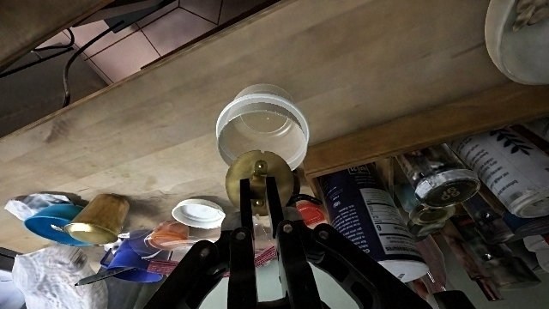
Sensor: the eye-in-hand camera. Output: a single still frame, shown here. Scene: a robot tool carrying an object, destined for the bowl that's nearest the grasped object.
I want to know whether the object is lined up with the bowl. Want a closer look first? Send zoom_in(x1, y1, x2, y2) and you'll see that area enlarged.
zoom_in(160, 90, 340, 270)
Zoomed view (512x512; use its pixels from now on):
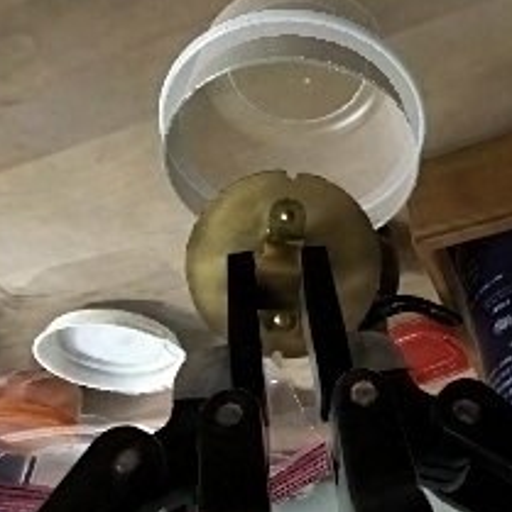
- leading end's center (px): (284, 265)
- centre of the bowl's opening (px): (291, 170)
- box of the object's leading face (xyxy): [186, 169, 380, 357]
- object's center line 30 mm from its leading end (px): (279, 295)
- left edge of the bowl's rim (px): (164, 162)
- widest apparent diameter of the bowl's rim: 250 px
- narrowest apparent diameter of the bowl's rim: 187 px
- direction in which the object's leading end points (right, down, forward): [-0.04, -0.11, 0.99]
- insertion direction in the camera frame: [-0.01, -0.68, 0.73]
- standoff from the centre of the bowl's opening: 32.4 mm
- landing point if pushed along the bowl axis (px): (288, 192)

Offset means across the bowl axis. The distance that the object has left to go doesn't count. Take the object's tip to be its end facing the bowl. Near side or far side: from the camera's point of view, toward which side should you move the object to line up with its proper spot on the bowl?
Near side

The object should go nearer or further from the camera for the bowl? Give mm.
Nearer, 10.5 mm.

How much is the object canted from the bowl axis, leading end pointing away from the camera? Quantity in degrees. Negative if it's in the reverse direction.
37

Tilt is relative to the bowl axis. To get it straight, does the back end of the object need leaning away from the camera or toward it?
Away from the camera
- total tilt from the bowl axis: 37°
